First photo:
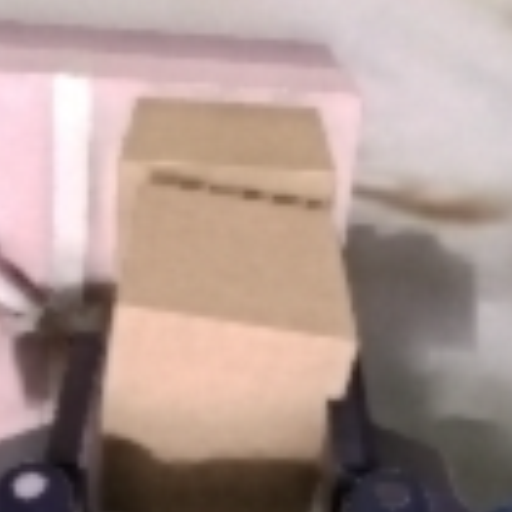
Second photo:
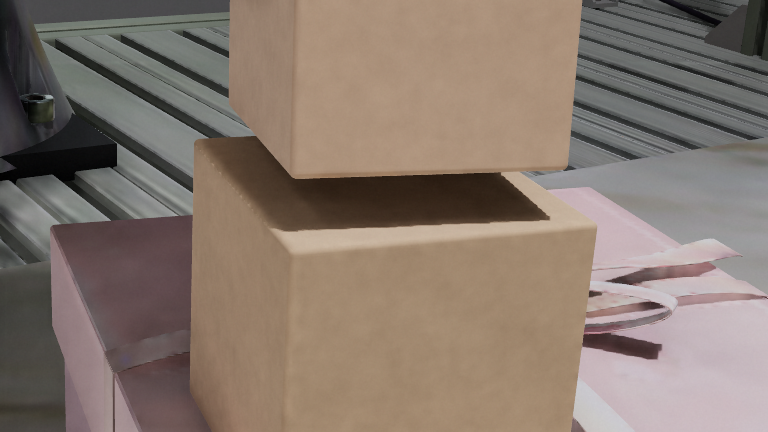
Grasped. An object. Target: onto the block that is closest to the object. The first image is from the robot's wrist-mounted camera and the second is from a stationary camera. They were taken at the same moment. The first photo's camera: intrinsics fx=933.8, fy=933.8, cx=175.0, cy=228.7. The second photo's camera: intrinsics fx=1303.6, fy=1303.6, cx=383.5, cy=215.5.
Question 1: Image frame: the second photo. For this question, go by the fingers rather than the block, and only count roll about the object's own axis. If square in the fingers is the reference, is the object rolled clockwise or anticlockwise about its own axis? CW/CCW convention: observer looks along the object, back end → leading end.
clockwise

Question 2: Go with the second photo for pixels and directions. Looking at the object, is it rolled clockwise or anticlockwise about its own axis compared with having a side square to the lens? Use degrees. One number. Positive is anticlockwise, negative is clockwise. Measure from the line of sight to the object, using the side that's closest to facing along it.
+17

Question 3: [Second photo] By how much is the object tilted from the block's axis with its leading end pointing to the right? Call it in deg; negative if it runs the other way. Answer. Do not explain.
+1

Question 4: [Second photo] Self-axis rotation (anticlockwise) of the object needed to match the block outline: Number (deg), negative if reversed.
+6

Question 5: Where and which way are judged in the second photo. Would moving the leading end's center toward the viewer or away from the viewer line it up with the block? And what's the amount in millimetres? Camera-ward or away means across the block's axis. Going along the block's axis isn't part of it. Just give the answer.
1 mm toward

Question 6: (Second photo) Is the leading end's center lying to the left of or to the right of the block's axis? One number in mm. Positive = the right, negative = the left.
0

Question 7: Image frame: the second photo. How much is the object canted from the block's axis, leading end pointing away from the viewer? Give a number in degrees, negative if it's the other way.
-3

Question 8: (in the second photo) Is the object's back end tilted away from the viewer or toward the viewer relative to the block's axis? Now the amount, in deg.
3 degrees away
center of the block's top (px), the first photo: (219, 273)
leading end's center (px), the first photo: (218, 290)
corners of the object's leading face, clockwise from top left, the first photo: (140, 179), (334, 210), (287, 389), (114, 362)
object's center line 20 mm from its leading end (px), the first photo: (216, 342)
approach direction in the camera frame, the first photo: [0.05, -0.42, 0.90]
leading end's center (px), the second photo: (385, 136)
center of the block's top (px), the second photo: (383, 177)
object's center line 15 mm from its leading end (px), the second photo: (389, 42)
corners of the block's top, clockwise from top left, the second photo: (191, 137), (452, 124), (603, 223), (289, 250)
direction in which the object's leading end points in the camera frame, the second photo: [-0.05, 0.96, 0.28]
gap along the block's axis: 7 mm
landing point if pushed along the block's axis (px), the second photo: (382, 175)
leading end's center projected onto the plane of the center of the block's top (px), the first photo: (218, 276)
